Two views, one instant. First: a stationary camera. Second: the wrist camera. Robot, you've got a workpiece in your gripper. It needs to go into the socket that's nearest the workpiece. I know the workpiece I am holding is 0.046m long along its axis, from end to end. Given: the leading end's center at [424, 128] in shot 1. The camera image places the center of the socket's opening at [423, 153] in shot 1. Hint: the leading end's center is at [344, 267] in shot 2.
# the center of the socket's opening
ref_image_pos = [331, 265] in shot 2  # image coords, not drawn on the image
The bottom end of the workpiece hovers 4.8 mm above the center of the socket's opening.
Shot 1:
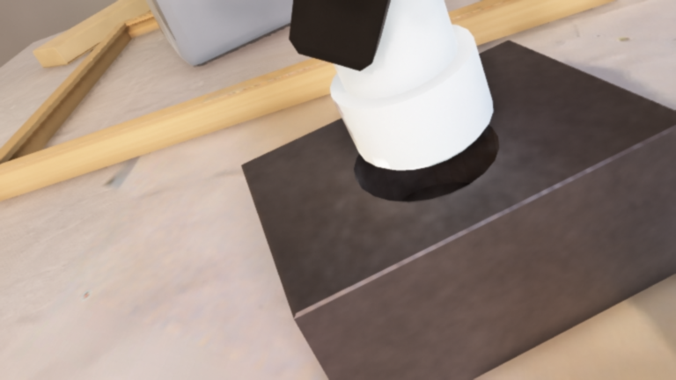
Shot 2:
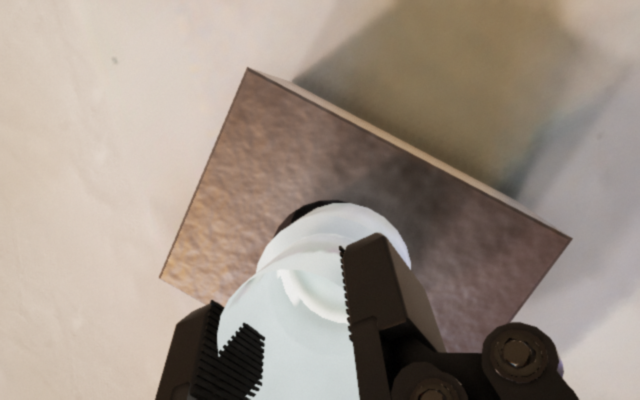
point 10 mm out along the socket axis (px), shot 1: [414, 122]
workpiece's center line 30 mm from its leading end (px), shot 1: [385, 28]
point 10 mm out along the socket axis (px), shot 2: [325, 279]
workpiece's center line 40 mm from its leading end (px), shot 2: [303, 340]
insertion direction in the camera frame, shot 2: [0.17, -0.21, 0.96]
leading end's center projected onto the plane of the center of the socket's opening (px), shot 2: [345, 261]
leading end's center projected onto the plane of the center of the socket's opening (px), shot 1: [428, 143]
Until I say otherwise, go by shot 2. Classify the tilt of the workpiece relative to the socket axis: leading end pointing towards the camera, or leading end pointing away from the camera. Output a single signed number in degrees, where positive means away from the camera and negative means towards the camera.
1
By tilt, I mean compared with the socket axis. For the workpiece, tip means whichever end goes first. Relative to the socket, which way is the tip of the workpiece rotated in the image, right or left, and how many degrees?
Right, 5 degrees
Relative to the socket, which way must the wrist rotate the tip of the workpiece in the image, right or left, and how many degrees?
Left, 5 degrees
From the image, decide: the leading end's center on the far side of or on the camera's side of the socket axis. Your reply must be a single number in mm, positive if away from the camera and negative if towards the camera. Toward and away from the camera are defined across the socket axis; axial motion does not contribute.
-2.8
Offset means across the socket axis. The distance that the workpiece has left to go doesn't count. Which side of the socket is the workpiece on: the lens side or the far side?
the lens side
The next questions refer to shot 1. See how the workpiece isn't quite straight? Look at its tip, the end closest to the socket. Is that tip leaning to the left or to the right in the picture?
Right
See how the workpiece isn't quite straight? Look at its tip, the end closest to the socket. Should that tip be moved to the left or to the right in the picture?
Left
